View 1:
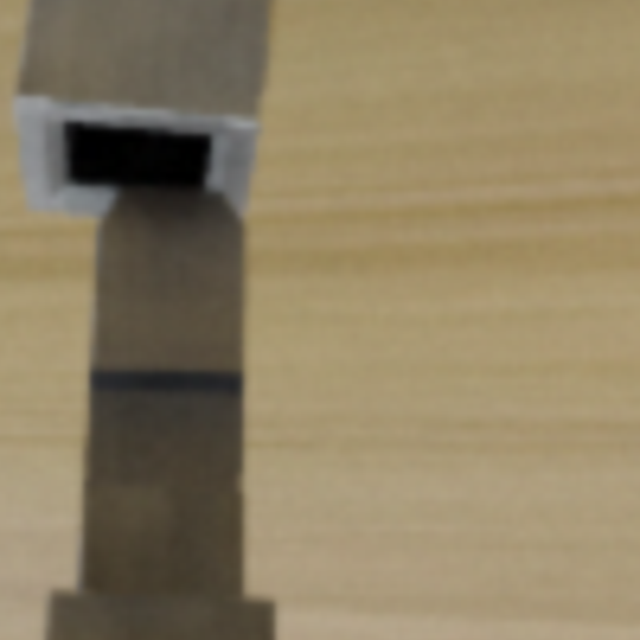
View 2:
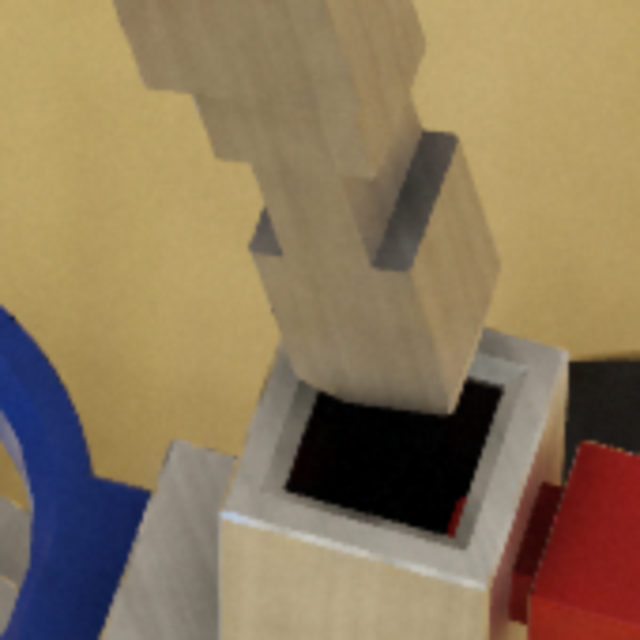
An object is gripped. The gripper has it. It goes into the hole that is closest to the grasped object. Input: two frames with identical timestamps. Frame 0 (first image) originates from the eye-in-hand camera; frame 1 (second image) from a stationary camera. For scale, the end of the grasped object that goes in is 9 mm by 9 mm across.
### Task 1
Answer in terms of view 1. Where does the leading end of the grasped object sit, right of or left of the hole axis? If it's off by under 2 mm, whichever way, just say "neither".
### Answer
Right
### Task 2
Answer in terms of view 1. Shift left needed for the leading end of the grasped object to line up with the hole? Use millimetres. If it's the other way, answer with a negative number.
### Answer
2.7
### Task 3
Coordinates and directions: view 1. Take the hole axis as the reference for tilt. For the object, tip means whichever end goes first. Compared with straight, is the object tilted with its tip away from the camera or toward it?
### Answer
It's tilted with its tip away from the camera.
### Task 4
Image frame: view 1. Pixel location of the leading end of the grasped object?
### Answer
(169, 219)
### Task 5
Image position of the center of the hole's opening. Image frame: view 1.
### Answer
(134, 171)
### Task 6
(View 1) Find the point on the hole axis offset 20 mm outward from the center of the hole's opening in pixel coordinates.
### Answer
(91, 467)
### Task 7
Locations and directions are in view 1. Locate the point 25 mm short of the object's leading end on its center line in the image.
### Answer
(159, 560)
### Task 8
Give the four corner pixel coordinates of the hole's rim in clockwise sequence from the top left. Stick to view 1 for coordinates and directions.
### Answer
(52, 123), (218, 140), (209, 215), (58, 199)
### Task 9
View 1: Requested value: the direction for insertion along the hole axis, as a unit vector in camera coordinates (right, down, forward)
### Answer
[0.15, -0.97, 0.19]
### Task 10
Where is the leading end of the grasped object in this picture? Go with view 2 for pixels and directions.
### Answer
(414, 363)
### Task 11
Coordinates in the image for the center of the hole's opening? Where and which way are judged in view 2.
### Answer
(394, 430)
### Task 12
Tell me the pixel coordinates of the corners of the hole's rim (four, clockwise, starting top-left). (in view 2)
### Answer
(331, 322), (515, 373), (458, 539), (273, 487)
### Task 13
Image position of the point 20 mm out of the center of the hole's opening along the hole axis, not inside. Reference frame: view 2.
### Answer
(399, 254)
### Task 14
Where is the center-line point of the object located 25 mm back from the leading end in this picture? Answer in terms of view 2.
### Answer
(312, 75)
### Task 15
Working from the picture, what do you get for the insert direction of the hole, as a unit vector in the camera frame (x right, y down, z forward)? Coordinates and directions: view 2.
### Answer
[-0.06, 0.50, 0.87]
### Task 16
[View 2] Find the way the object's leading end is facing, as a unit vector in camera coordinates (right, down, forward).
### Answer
[0.17, 0.62, 0.77]
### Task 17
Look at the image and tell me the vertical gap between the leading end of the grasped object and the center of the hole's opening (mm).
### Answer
2.9 mm
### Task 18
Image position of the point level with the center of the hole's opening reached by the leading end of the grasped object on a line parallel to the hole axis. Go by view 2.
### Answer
(413, 388)
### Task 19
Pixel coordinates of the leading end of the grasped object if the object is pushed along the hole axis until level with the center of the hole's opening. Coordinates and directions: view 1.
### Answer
(175, 177)
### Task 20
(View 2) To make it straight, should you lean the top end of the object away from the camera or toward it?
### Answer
toward
